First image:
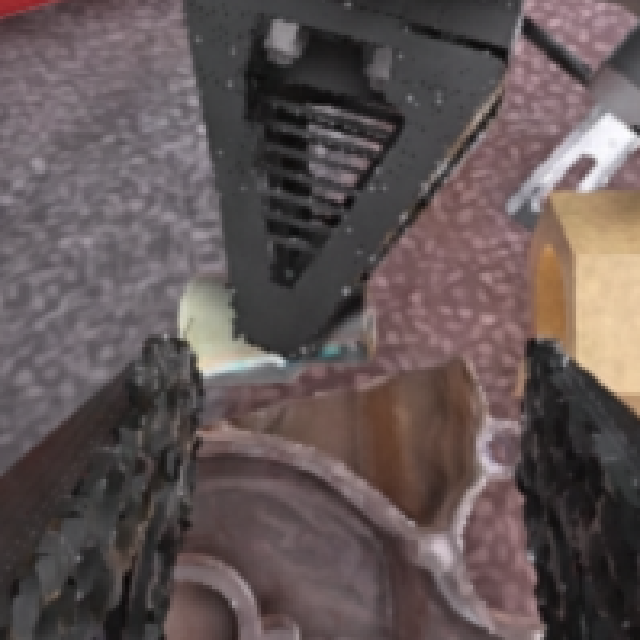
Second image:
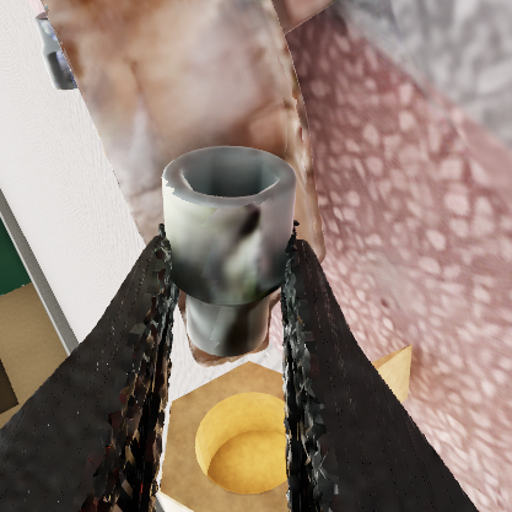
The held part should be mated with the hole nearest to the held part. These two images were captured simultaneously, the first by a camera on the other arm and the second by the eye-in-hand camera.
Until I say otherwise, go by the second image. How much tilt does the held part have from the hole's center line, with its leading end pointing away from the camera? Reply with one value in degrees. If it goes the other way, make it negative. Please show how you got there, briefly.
Leading end at (227, 328)
30 mm back along its center line: (228, 225)
If it were straight, that would be at (206, 230)
The difference has a component of 1.8 px further from the camera
At about 2.69 px/mm, that's 1.8 / 2.69 = 0.7 mm
Its rear end leans asin(0.7 / 30) = 1° that way, so its leading end points nearer to the camera
Answer: -1
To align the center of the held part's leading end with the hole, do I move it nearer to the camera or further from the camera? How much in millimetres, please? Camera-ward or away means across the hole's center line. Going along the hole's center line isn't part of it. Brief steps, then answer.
The second image: leading end at (227, 328), hole at (249, 438)
The first image: leading end at (370, 322), hole at (549, 311)
Let g be the gap along the axis, d the offset away from the second image's camera, and s the offset to the right in the second image
s ≈ 0.0 mm
In the second image it looks 25.1 mm out along the axis: 0.55 g + 0.84 d = 25.1
In the first image it looks 41.4 mm out along the axis: 0.98 g - 0.02 d + 0.22 s = 41.4
Solving: g = 42.3 mm, d = 2.2 mm
Answer: 2.2 mm nearer
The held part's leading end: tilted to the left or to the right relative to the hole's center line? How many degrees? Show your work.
Leading end at (227, 328)
30 mm back along its center line: (228, 225)
If it were straight, that would be at (206, 230)
The difference has a component of 22.5 px to the right
At about 4.7 px/mm, that's 22.5 / 4.7 = 4.8 mm
Its rear end leans asin(4.8 / 30) = 9° that way, so its leading end points to the left
Answer: 9° left
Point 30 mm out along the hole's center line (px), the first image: (422, 312)
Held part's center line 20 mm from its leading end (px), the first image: (288, 325)
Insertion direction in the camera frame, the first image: [1.00, 0.00, -0.01]
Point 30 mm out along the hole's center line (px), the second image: (235, 369)
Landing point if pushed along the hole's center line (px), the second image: (248, 431)
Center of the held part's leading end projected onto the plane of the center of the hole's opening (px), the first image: (549, 321)
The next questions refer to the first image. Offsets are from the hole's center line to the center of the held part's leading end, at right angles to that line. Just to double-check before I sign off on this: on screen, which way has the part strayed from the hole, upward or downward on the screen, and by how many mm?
Downward, 2.3 mm
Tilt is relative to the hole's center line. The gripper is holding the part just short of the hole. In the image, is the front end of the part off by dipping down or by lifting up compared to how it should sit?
up
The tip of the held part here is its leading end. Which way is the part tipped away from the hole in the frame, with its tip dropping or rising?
rising
